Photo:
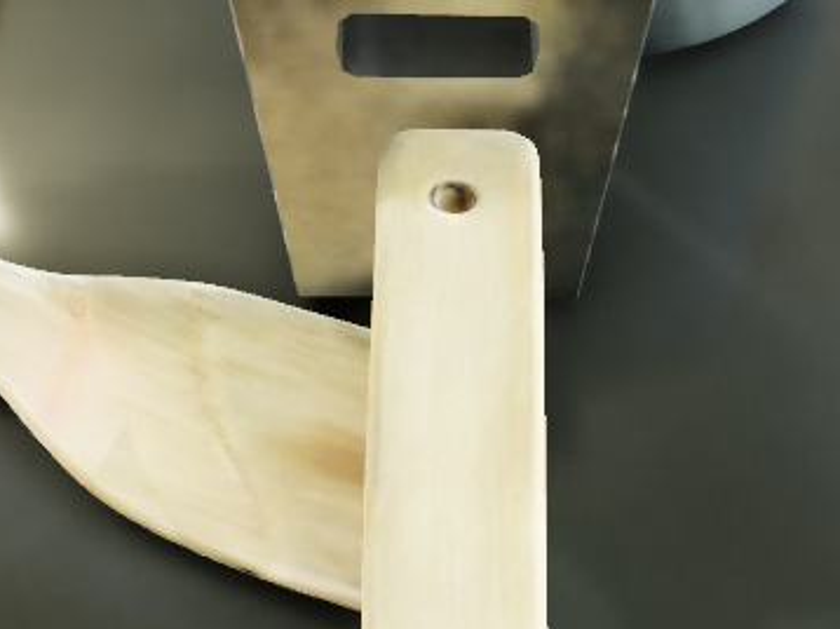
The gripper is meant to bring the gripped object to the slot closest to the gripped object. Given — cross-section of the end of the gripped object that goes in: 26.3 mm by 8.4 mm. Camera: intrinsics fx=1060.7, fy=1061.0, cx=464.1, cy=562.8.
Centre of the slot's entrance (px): [437, 47]
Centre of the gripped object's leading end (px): [458, 142]
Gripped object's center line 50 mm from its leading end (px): [457, 390]
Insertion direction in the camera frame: [-0.01, -0.96, 0.27]
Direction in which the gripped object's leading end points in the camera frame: [0.00, -0.89, 0.45]
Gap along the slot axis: 0.005 m
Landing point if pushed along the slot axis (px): [458, 115]
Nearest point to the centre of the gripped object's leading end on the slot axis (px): [437, 76]
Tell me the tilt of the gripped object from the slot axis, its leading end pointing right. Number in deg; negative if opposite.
+1
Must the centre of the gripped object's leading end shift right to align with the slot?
No
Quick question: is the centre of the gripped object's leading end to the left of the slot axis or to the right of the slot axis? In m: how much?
Right, 0.003 m
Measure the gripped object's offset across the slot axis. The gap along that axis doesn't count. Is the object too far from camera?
Yes
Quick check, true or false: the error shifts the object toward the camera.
False
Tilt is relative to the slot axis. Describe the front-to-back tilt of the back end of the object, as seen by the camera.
Leaning toward the camera
